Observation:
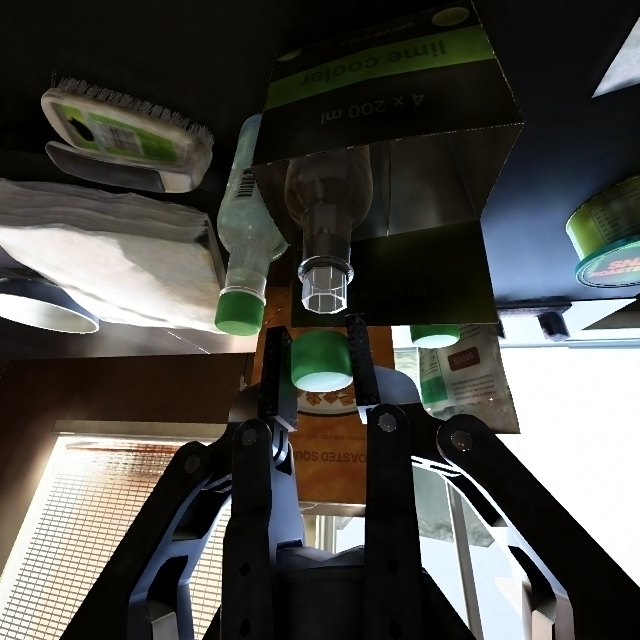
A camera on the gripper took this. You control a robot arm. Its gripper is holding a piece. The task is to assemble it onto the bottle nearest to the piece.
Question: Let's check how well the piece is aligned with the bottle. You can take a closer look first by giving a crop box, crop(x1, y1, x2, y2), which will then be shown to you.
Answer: crop(270, 270, 430, 430)
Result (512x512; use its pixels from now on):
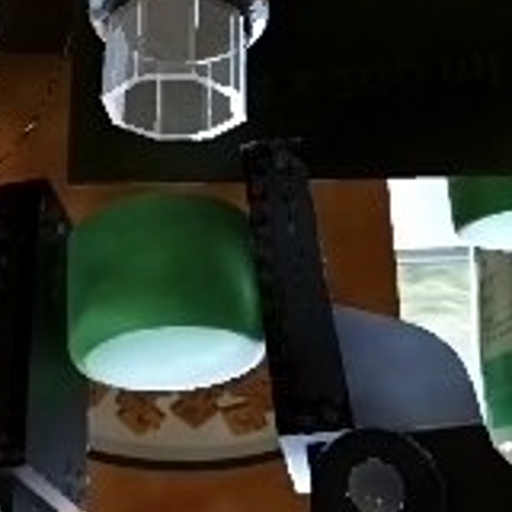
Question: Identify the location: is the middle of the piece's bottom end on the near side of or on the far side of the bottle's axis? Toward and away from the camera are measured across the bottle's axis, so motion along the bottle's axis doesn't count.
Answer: Far side
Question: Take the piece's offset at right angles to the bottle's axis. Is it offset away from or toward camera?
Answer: Away
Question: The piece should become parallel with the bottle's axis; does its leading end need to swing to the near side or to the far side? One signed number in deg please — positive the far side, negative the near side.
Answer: -10
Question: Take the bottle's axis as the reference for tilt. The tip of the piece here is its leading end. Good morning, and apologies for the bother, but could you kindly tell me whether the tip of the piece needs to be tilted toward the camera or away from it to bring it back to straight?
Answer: Toward
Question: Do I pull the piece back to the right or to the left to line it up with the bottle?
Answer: right
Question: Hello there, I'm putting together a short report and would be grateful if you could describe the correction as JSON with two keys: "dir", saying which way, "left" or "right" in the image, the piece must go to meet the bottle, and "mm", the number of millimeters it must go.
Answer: {"dir": "right", "mm": 0.9}
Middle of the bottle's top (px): [174, 109]
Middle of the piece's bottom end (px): [163, 241]
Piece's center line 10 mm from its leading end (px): [167, 308]
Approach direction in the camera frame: [0.04, -0.91, 0.42]
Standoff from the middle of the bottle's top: 0.0181 m
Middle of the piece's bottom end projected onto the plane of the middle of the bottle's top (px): [167, 123]
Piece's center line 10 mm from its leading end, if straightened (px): [160, 313]
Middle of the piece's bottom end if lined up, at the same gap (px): [170, 230]
